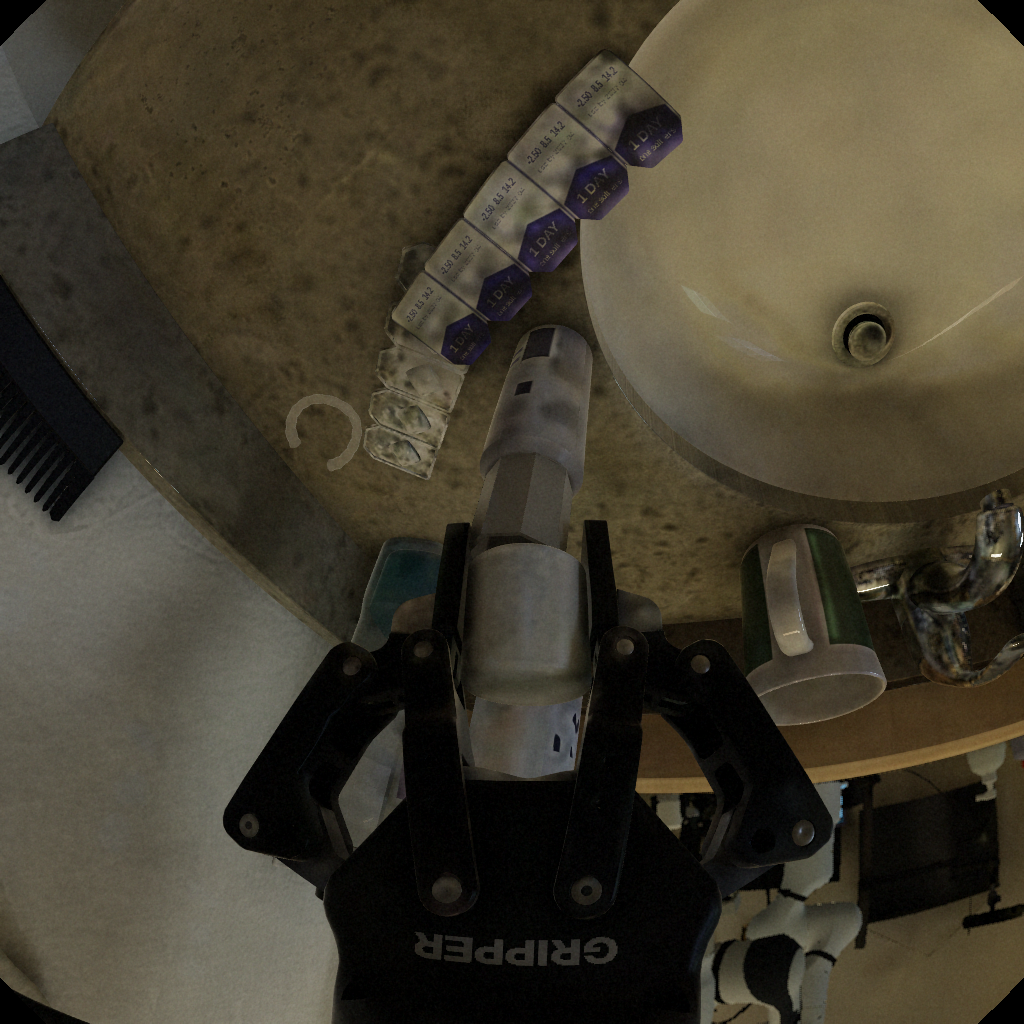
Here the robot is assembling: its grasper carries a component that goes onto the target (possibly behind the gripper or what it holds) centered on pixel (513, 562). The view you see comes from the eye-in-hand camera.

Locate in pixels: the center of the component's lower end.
(526, 573)
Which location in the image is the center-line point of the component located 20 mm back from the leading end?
(524, 634)
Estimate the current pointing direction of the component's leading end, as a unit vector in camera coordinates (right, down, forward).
[0.04, -0.77, 0.63]
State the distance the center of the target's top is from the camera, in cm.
14.2 cm
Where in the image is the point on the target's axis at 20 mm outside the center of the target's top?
(501, 621)
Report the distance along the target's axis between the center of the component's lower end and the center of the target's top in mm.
2 mm
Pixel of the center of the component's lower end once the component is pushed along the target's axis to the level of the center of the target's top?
(527, 567)
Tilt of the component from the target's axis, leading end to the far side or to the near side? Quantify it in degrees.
0.5° to the near side
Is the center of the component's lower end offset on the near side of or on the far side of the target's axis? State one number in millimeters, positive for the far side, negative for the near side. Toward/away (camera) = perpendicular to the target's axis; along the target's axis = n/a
+2
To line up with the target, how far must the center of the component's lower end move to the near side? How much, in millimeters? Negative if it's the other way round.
+2
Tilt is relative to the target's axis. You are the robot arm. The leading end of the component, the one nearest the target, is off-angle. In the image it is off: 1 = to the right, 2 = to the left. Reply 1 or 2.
2
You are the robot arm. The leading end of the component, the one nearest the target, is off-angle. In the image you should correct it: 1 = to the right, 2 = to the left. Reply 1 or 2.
1
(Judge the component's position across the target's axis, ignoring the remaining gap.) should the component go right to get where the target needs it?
no
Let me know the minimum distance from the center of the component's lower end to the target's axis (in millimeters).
5
